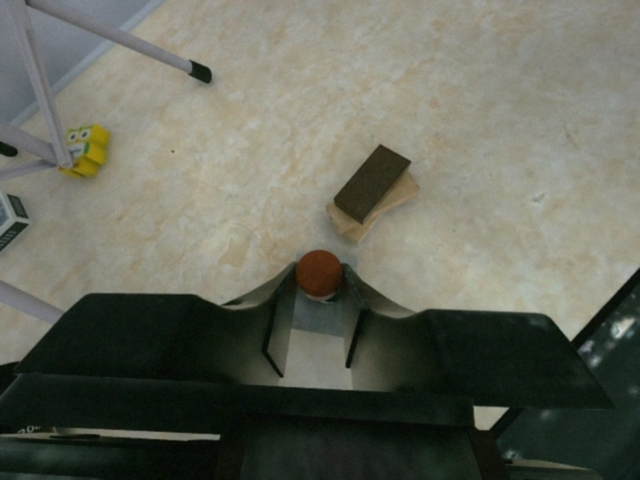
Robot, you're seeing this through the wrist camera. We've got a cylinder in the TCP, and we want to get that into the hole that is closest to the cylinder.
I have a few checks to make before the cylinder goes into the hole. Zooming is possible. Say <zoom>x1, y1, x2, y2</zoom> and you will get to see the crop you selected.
<zoom>270, 250, 370, 350</zoom>
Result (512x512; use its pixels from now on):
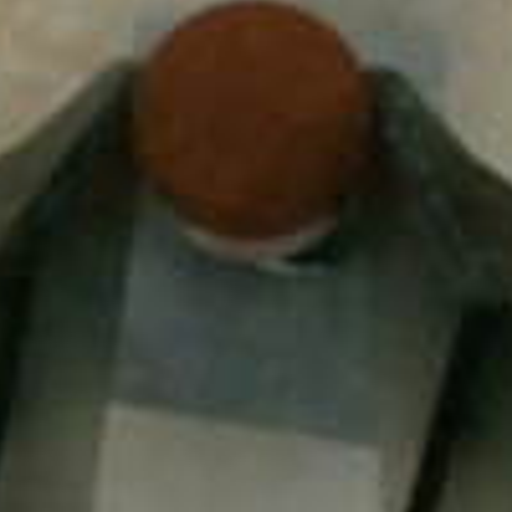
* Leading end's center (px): (254, 157)
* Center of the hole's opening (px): (292, 167)
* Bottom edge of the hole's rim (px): (293, 272)
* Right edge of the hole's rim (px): (393, 167)
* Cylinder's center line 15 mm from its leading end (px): (253, 136)
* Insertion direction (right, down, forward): [0.18, 0.24, 0.95]
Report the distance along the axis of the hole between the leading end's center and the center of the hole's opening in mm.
Unclear when looking along the axis: roughly 0 to 14 mm. A side view would help.
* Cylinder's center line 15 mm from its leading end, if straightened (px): (234, 151)
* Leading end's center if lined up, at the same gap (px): (283, 165)
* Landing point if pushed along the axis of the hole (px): (264, 160)
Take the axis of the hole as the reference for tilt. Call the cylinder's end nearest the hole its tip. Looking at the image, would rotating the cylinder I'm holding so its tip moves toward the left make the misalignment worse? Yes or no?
Yes
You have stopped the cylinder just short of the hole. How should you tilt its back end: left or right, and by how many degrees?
Left, 9.5°
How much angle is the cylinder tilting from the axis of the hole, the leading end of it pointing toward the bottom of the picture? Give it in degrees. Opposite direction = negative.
7.1
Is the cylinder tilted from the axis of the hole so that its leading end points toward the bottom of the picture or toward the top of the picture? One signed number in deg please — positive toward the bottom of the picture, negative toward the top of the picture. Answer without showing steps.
7.1
